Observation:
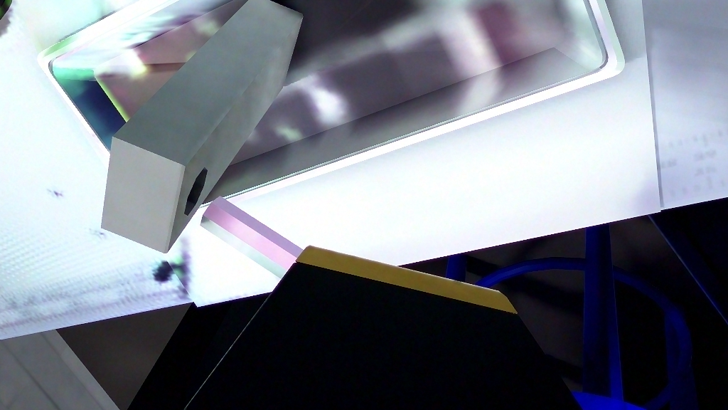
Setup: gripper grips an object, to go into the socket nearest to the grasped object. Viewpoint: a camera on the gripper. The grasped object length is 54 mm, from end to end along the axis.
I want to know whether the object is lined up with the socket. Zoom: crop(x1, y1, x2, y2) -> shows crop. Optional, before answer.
crop(160, 120, 370, 330)
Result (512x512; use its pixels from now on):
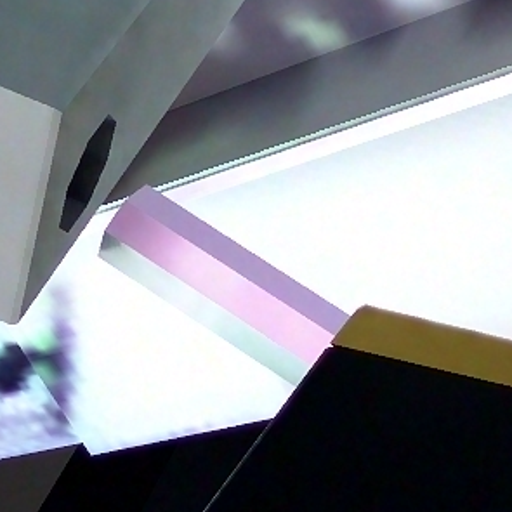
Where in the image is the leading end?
[127, 223]
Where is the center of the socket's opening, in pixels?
[88, 173]
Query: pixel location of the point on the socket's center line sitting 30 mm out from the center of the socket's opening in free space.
[420, 308]
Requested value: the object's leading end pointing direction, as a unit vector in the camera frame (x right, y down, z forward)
[-0.84, -0.52, 0.18]
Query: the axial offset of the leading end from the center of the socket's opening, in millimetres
4
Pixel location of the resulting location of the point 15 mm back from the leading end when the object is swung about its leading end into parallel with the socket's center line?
[289, 289]
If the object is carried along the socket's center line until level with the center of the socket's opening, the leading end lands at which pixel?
[84, 206]
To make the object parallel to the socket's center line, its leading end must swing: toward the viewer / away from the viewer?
Toward
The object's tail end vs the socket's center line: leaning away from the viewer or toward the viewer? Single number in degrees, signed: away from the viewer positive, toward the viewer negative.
-11
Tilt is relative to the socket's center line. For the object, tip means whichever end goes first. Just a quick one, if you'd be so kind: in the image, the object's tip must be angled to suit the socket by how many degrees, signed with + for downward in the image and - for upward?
+10°
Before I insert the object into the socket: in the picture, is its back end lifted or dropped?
Dropped
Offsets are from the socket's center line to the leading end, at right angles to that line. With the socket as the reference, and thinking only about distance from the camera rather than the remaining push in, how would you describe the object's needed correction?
Closer to the camera
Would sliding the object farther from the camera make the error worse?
Yes
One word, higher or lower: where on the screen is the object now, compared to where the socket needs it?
lower
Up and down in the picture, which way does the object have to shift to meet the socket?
Up
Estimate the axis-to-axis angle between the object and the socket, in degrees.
15
